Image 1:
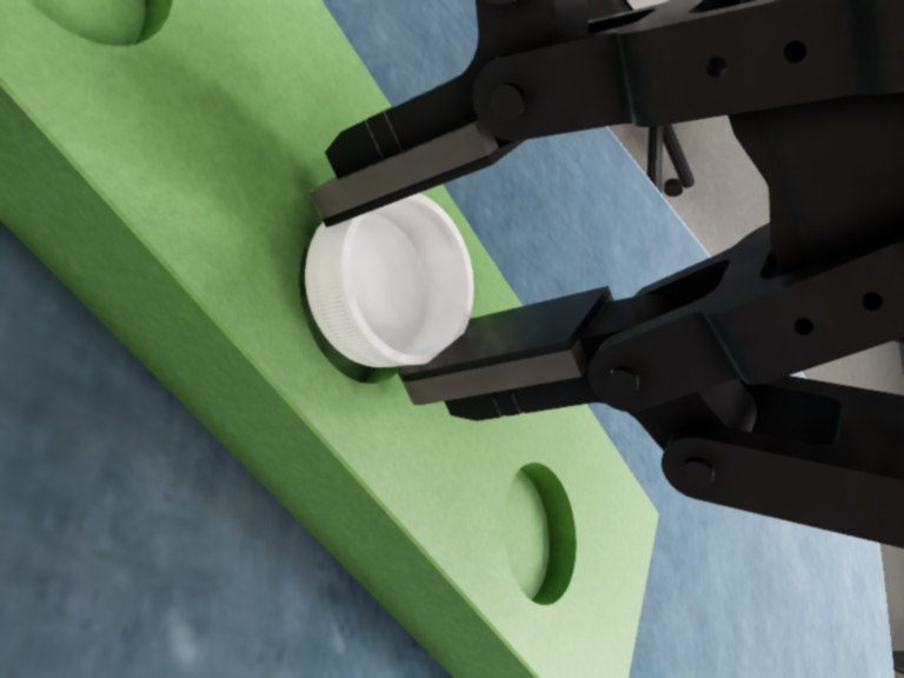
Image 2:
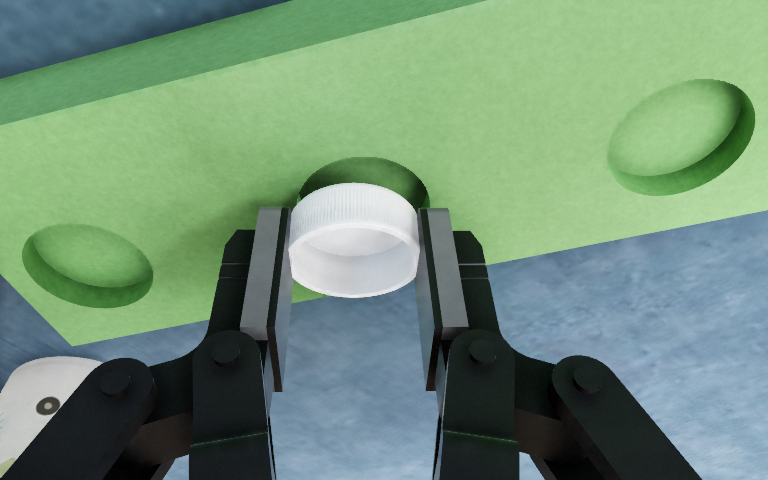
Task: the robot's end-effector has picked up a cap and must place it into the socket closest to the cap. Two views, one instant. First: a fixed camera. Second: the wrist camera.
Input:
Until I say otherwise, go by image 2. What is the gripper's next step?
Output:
Tilt the cap's rear end 10.9° toward the viewer, pivoting on its leading end. Shift the cap 0.0024 m to the right. Then slide it straight in.
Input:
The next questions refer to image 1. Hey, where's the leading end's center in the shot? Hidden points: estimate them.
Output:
(366, 286)
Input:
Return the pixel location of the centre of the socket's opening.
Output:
(361, 299)
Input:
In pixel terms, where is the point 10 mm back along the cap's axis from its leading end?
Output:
(401, 278)
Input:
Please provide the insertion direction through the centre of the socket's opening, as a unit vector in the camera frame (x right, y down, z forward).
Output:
[-0.80, 0.19, 0.57]
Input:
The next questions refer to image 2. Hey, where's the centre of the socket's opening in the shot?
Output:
(363, 209)
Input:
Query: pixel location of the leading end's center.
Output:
(354, 218)
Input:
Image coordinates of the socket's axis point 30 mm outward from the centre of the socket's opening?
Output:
(365, 302)
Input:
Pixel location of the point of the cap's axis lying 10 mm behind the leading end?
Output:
(354, 252)
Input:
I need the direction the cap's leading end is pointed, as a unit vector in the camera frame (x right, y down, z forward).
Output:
[-0.03, -0.83, 0.56]
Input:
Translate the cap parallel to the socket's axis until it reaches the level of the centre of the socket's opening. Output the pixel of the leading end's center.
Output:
(354, 210)
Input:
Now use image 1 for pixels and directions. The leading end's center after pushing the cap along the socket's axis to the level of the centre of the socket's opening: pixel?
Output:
(355, 289)
